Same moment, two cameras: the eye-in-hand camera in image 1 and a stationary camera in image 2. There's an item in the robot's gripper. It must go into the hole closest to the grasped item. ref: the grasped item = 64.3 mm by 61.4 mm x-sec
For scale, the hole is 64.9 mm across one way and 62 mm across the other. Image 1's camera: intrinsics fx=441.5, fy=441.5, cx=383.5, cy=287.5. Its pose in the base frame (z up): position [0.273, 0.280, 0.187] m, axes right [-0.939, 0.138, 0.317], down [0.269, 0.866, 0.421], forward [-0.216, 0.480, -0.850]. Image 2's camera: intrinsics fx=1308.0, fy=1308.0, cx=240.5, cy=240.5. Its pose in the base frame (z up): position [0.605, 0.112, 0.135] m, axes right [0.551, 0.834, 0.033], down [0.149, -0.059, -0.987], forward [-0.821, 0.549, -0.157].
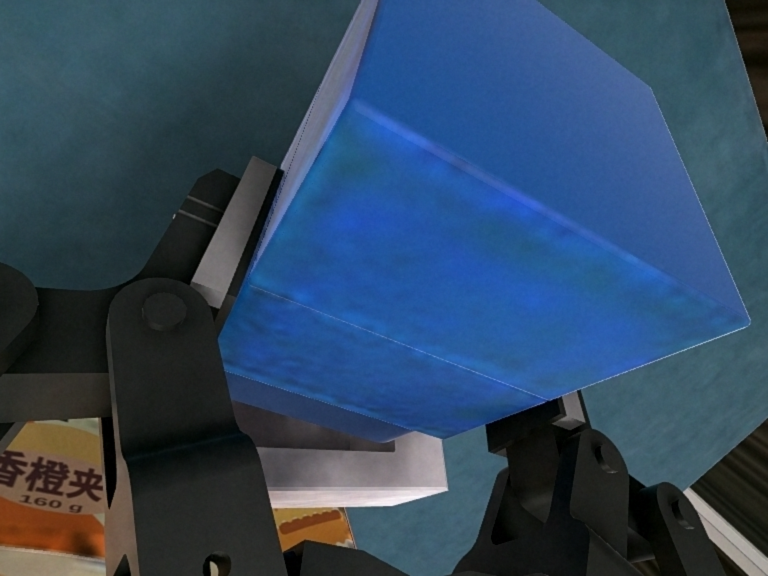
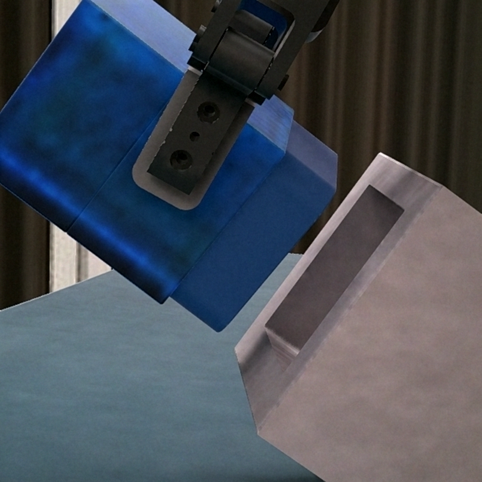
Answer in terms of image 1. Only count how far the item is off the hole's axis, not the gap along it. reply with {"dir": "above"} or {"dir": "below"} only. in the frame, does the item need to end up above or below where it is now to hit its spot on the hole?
{"dir": "below"}
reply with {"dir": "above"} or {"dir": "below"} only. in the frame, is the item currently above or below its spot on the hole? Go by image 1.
{"dir": "above"}
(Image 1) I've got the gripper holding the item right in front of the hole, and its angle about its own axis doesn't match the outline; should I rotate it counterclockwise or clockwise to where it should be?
Rotate it 11° counterclockwise.
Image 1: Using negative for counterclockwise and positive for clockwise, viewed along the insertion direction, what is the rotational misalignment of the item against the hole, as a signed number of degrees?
+11°
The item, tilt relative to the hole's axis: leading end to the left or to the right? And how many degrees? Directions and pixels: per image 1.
Left, 2°
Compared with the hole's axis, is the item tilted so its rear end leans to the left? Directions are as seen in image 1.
No
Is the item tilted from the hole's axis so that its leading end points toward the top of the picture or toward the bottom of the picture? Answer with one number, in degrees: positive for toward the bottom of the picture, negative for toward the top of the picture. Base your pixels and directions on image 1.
-1
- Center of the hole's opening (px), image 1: (305, 355)
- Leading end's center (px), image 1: (326, 329)
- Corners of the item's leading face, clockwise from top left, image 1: (260, 220), (415, 288), (400, 449), (193, 389)
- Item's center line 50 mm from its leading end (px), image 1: (411, 243)
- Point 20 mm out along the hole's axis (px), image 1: (326, 330)
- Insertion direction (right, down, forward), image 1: [-0.46, 0.49, 0.74]
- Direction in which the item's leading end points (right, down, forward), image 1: [-0.48, 0.46, 0.74]
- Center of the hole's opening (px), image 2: (329, 272)
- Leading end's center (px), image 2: (280, 241)
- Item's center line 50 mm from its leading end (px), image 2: (157, 147)
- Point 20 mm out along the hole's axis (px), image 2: (280, 237)
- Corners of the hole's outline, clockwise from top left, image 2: (369, 184), (405, 209), (282, 373), (263, 325)
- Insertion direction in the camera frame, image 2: [0.80, 0.57, 0.15]
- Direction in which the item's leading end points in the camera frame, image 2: [0.79, 0.60, 0.13]
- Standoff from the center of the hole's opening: 18.9 mm
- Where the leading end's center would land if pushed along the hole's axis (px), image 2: (327, 274)
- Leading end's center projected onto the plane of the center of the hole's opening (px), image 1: (306, 352)
